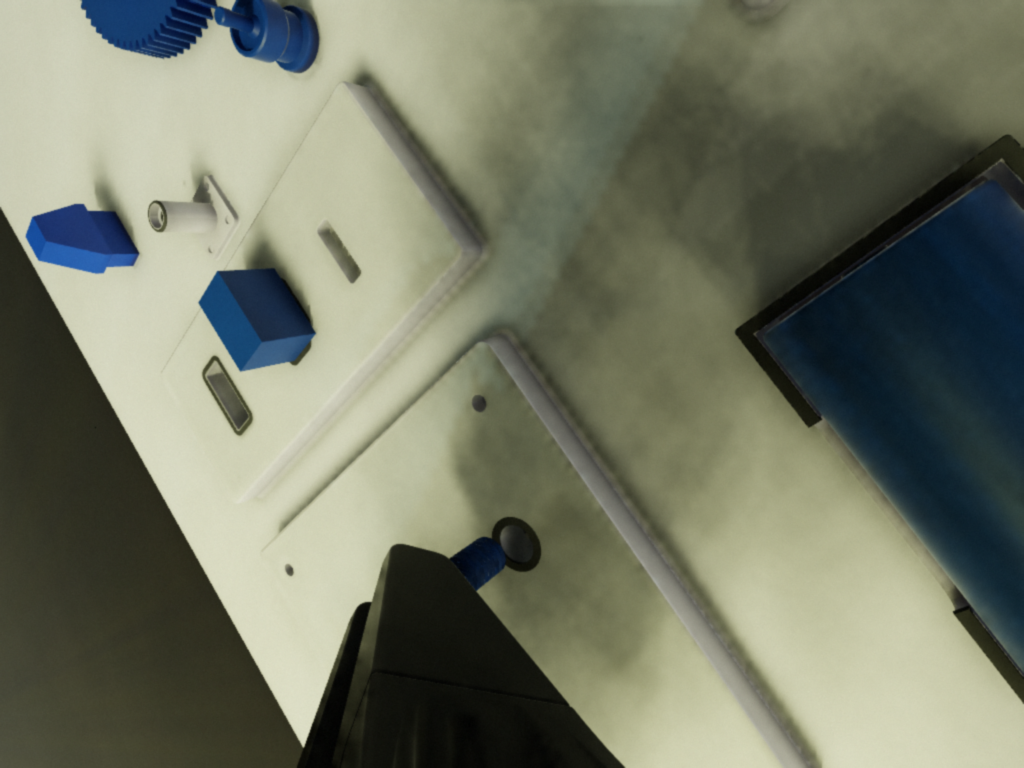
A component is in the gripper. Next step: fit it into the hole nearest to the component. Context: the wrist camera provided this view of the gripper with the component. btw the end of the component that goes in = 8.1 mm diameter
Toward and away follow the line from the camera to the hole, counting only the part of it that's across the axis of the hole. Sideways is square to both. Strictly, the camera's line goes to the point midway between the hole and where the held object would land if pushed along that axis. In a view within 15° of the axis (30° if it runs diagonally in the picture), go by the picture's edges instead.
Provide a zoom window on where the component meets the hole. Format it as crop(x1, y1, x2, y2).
crop(450, 480, 560, 590)
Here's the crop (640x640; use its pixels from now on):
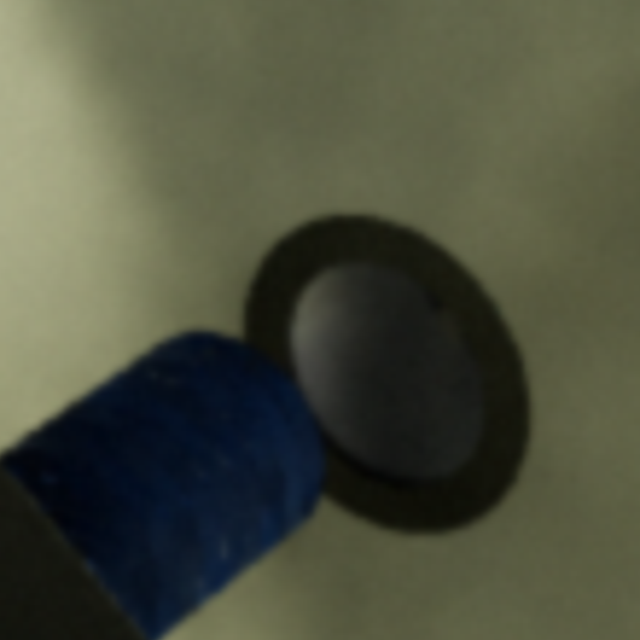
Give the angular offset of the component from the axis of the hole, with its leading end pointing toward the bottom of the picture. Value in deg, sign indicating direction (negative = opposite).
0
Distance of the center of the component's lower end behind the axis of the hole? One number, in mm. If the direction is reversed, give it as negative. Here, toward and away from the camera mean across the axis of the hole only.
0.3
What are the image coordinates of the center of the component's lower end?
[229, 434]
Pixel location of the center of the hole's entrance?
[382, 375]
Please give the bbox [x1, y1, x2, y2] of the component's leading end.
[136, 325, 325, 542]
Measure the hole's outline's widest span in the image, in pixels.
240 px
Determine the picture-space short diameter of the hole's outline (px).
179 px
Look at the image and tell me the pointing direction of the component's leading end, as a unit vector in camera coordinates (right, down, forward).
[0.52, -0.18, 0.84]
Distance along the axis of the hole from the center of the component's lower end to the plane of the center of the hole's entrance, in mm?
8.3 mm
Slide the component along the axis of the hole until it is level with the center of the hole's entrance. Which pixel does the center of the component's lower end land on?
[350, 342]
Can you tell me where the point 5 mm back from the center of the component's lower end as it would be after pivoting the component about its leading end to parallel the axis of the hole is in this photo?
[149, 494]
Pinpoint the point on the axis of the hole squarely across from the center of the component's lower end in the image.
[262, 469]
